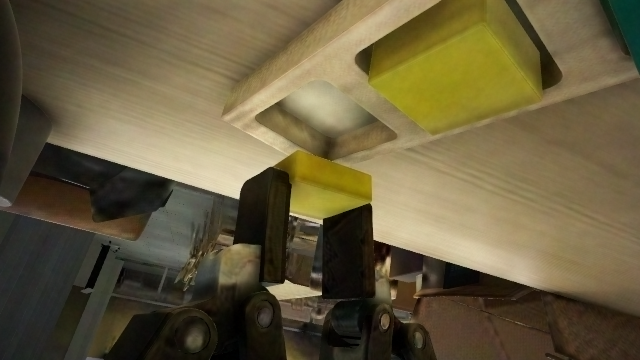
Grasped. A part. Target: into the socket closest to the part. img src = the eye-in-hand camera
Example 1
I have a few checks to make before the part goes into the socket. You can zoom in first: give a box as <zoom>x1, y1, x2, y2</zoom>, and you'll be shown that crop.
<zoom>220, 20, 450, 250</zoom>
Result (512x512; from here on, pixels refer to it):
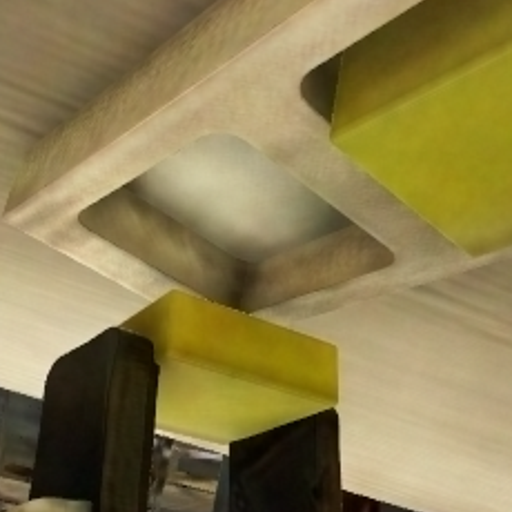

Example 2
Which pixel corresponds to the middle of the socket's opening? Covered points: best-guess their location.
[232, 239]

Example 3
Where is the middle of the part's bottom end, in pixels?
[204, 347]

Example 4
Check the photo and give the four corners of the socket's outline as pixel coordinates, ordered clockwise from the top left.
[68, 218], [222, 124], [406, 261], [239, 317]

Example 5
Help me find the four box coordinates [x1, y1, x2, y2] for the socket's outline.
[68, 124, 406, 317]

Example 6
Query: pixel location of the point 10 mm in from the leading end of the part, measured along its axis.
[201, 403]

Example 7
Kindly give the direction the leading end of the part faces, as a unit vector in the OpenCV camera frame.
[0.04, -0.92, 0.38]

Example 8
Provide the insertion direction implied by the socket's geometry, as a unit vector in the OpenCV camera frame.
[0.18, -0.90, 0.39]

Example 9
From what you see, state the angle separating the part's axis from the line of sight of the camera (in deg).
67

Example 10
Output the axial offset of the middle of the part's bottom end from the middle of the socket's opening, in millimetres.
14.5

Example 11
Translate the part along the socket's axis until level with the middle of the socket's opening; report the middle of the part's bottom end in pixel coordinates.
[220, 273]

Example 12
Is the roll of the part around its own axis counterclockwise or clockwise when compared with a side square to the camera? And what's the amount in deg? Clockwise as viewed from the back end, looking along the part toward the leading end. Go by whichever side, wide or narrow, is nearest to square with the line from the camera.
33° clockwise

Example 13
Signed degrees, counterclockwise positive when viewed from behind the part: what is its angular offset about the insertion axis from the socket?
+6

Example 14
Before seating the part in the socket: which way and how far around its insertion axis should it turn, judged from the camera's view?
clockwise 6°

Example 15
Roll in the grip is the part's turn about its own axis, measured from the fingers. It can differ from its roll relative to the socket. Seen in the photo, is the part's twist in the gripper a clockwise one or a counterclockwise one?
It's a counterclockwise twist.

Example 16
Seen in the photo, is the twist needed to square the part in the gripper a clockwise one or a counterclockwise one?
It's a clockwise twist.

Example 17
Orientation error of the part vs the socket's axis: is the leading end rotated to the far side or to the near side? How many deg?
0°

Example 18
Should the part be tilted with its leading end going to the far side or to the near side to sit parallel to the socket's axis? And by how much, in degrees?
0°

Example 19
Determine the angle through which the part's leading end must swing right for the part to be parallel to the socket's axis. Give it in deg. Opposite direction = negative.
8

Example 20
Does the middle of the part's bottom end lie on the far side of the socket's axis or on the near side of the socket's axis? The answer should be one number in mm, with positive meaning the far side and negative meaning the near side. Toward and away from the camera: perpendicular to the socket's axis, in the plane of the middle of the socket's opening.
11.8

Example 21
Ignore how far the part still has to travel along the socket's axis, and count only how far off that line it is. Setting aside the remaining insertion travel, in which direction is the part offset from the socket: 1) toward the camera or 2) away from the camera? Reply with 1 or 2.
2
